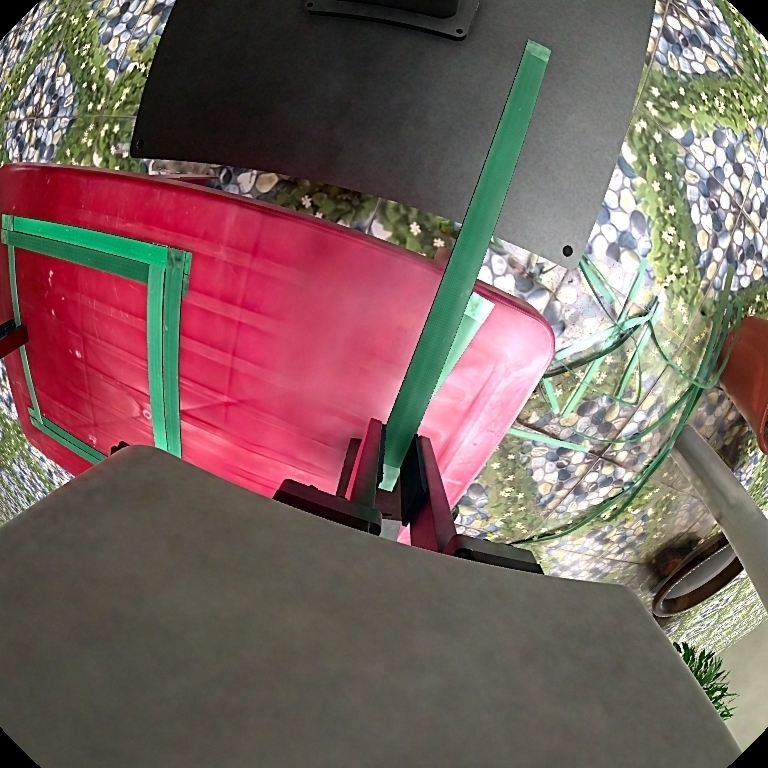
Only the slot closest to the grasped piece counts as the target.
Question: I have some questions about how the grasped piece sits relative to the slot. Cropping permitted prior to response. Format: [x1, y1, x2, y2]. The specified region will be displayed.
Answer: [310, 370, 470, 530]
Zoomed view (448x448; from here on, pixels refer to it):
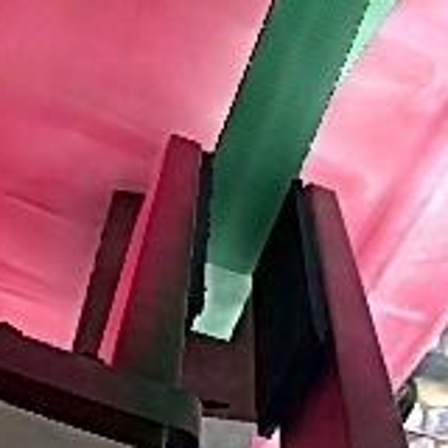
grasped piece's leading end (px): [189, 327]
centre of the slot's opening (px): [190, 402]
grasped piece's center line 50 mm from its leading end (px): [288, 84]
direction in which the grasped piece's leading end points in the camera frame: [-0.35, 0.92, 0.18]
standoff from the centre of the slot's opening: 26 mm
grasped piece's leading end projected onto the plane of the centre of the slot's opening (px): [177, 413]
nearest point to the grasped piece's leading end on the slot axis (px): [203, 316]

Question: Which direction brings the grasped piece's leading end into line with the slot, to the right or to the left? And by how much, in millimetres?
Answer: right, 2 mm

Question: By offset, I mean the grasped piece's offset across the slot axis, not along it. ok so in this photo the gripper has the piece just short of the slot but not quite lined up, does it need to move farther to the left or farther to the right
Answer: farther to the right

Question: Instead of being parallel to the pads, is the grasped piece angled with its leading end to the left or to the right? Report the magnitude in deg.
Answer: 0 deg

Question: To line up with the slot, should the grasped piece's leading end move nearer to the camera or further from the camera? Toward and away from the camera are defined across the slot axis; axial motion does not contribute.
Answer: further

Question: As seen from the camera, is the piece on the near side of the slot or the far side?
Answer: near

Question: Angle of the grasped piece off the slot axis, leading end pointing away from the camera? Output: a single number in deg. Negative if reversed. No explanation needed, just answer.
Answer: -18

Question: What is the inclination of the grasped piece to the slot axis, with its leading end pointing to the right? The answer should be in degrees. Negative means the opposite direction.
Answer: -13

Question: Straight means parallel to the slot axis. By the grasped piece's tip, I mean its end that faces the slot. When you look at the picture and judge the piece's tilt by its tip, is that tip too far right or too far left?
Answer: The tip is too far left.
